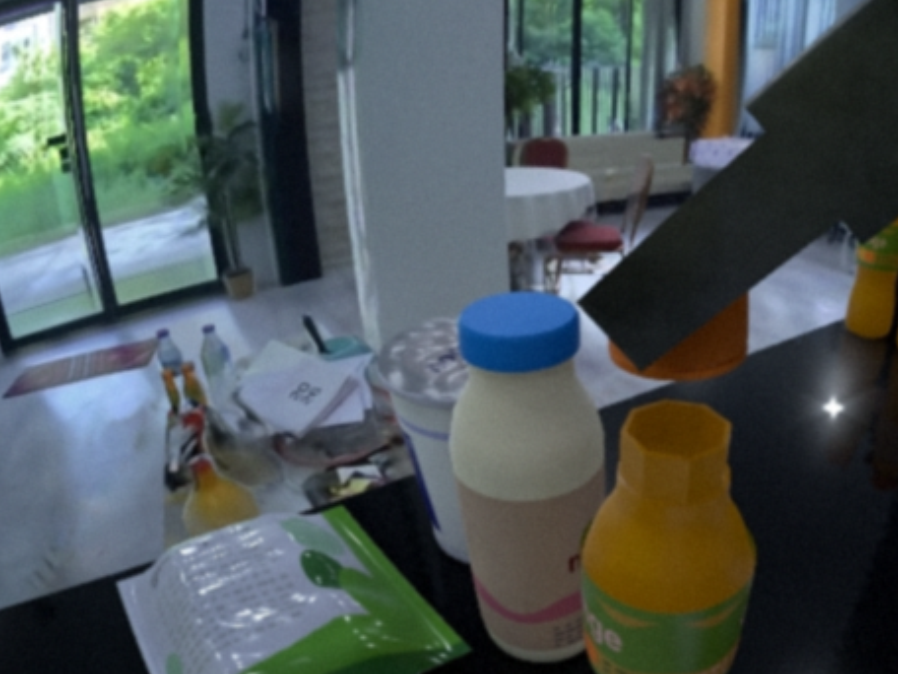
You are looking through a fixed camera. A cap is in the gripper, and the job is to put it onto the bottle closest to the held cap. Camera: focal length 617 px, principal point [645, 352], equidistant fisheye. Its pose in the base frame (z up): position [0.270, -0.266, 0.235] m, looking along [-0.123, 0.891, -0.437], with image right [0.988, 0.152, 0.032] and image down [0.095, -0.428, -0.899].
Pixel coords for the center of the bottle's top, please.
[677, 427]
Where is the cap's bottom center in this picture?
[678, 350]
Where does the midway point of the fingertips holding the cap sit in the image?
[645, 294]
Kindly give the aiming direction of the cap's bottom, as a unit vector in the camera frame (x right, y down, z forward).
[0.03, 0.90, 0.42]
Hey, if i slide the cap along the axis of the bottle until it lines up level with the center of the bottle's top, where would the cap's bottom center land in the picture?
[674, 412]
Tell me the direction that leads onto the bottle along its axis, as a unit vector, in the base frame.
[0.00, 0.00, -1.00]
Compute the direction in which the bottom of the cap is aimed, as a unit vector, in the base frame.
[0.07, 0.00, -1.00]
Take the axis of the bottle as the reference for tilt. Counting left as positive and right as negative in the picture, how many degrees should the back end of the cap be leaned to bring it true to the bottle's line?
-3.7°
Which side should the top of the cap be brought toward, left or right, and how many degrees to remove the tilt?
Right, 3.7°
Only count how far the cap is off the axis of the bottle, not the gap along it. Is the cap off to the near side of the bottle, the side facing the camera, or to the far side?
far
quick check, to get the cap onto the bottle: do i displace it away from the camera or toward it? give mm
toward the camera, 6.9 mm
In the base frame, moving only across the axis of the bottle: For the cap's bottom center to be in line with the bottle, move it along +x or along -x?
+x
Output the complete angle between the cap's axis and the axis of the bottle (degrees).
3.8 degrees
